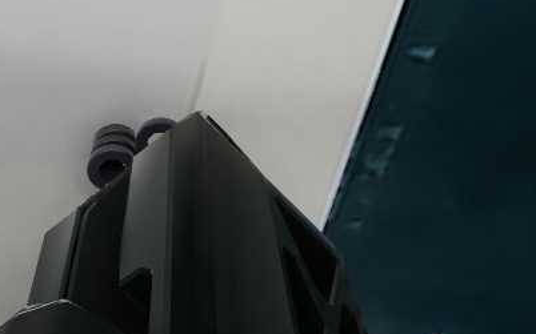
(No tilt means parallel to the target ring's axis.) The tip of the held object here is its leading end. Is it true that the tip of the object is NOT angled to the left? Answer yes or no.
yes
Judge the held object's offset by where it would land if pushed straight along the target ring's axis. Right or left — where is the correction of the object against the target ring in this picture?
Left
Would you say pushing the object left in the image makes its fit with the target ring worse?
No
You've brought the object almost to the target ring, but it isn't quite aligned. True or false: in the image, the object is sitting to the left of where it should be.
False
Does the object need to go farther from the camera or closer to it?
Farther from the camera, by 7 mm.
